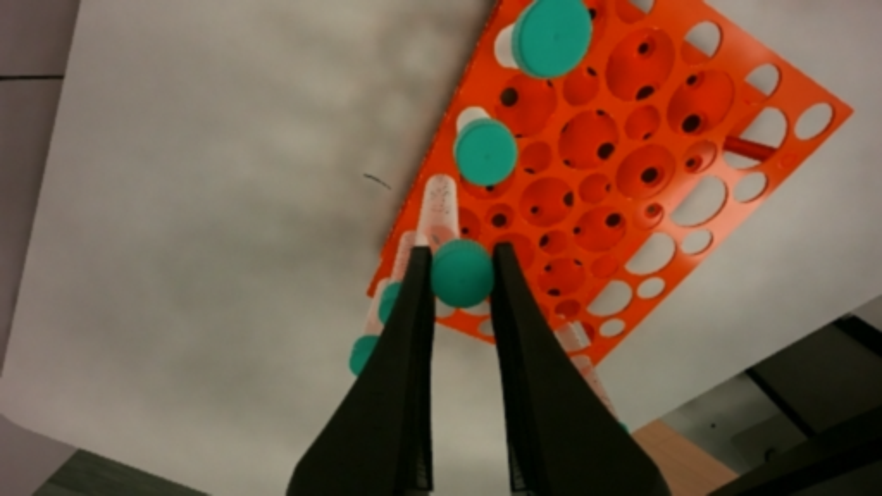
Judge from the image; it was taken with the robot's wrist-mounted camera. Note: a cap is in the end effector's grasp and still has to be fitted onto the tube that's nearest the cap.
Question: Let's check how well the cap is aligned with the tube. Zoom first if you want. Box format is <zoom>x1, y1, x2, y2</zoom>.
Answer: <zoom>350, 160, 530, 340</zoom>
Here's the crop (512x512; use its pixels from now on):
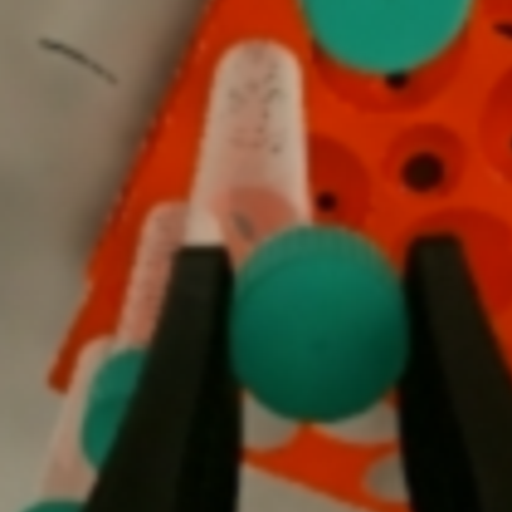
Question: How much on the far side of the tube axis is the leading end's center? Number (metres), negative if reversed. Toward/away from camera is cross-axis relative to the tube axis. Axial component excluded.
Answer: 0.0019
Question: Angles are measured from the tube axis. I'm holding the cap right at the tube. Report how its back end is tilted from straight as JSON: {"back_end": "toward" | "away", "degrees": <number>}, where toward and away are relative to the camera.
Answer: {"back_end": "toward", "degrees": 11}
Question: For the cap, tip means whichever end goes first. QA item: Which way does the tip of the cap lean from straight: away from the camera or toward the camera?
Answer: The tip leans 11° away from the camera.
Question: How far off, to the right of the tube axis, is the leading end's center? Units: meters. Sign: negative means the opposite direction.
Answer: 0.0087
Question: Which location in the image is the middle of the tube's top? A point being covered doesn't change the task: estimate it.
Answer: [247, 238]
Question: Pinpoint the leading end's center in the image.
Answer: [316, 308]
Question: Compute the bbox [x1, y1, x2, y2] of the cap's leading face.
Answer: [228, 223, 405, 389]
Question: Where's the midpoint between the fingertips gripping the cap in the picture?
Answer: [316, 278]
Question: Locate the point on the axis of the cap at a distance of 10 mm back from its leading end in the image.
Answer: [317, 342]
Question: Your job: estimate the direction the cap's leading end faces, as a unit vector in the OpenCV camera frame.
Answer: [0.05, -0.31, 0.95]
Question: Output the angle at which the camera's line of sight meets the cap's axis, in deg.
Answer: 22°
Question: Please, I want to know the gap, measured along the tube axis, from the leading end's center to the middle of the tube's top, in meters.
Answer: 0.0143 m
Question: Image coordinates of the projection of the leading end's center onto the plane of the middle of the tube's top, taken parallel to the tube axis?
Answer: [312, 250]
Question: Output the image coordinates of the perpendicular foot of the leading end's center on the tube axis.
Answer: [244, 295]
